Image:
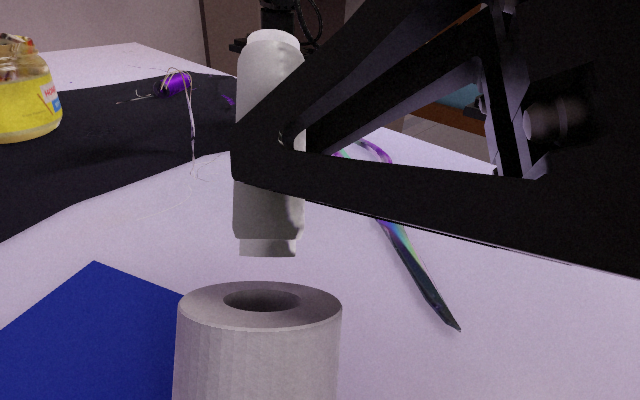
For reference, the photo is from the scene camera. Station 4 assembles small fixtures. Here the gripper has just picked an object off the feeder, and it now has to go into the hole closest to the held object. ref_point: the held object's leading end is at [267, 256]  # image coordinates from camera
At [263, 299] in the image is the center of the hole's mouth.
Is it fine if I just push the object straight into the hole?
No. Tilt the object's back end 2.2° right and 6.2° toward the camera, pivoting on its leading end. Then push it straight in.
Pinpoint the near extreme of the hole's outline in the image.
[262, 312]
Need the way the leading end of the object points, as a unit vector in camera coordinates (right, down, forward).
[-0.01, 0.99, -0.10]
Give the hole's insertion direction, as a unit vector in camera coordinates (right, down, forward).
[-0.06, 1.00, 0.00]
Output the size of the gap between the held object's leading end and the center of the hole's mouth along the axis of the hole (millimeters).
11
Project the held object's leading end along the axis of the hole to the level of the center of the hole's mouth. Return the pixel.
[264, 299]
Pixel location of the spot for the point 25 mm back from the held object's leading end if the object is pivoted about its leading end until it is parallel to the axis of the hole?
[273, 159]
